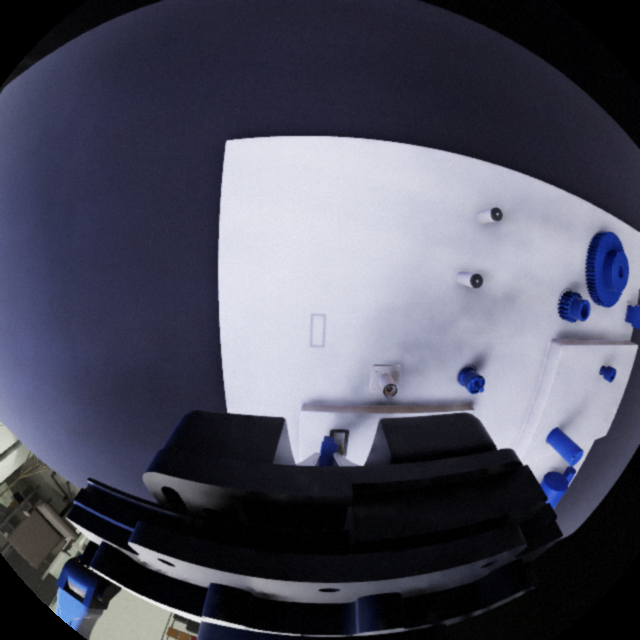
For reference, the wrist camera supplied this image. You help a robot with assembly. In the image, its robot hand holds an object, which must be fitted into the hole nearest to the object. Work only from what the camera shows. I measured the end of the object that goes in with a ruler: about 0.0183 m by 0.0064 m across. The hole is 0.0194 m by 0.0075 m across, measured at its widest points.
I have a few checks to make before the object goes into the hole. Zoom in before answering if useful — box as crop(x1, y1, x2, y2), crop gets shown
crop(260, 400, 360, 500)
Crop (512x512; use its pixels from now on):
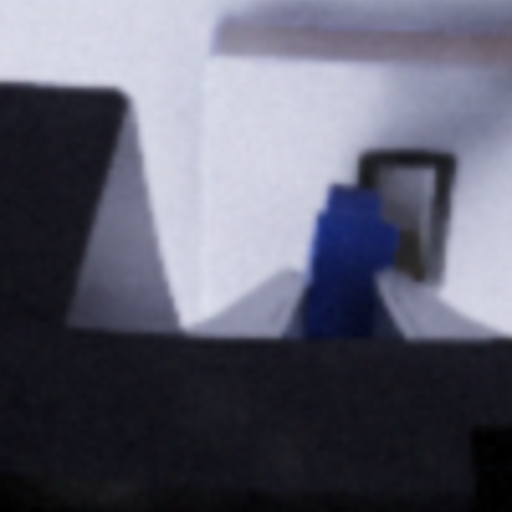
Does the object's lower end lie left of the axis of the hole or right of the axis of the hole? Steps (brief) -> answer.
Leading end at [340, 247], hole at [401, 226]
Gap along the axis ≈ 4.7 mm
Pushed straight in, it lands at [340, 224]
Its miss has a component of 60.1 px left
Scale that way ≈ 7.95 px/mm
Offset = 60.1 / 7.95 = 7.6 mm
Final answer: left
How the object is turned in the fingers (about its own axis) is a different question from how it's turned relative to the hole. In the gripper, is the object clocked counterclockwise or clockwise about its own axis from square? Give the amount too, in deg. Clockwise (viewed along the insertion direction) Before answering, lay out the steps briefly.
Across its leading end, its midline runs from [314, 243] to [366, 251]
Square in the fingers, that would run from [314, 247] to [366, 248]
So it's rolled about 10° clockwise
Final answer: clockwise, 10°
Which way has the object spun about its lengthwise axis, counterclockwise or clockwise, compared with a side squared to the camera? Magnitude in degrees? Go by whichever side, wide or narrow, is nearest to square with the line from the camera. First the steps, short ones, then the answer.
Across its leading end, its midline runs from [314, 243] to [366, 251]
Square to the camera, that would run from [314, 246] to [366, 248]
So it's rolled about 10° clockwise
Final answer: clockwise, 10°
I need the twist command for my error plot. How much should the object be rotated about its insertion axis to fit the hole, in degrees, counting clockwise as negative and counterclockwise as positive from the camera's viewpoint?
8°
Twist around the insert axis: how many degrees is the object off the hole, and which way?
8°, clockwise
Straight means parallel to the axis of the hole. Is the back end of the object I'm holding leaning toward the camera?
Yes.
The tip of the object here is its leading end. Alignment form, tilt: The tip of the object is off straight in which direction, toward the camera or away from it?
The tip is off straight by 8° away from the camera.
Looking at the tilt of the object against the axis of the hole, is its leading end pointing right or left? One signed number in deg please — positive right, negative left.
0
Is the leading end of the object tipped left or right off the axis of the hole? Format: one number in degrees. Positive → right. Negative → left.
0
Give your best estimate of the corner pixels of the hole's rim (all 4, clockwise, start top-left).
[376, 165], [438, 167], [423, 282], [365, 280]
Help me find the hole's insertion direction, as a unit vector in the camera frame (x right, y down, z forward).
[0.03, -0.23, 0.97]
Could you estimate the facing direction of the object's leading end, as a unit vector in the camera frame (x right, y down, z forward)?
[0.04, -0.10, 0.99]
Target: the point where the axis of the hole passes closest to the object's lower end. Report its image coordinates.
[401, 249]
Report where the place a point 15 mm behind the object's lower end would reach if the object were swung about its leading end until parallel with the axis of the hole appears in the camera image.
[339, 328]
